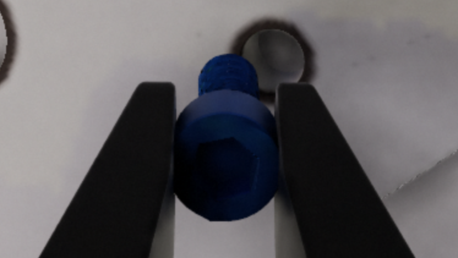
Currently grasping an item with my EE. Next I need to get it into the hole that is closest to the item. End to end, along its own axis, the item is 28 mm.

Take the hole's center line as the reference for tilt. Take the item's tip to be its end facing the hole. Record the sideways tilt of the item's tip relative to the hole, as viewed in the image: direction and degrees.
Left, 15°

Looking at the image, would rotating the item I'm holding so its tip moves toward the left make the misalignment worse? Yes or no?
Yes

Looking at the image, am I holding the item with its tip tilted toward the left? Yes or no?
Yes

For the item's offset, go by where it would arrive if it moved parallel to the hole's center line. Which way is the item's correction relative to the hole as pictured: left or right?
Right

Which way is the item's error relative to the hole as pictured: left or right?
Left
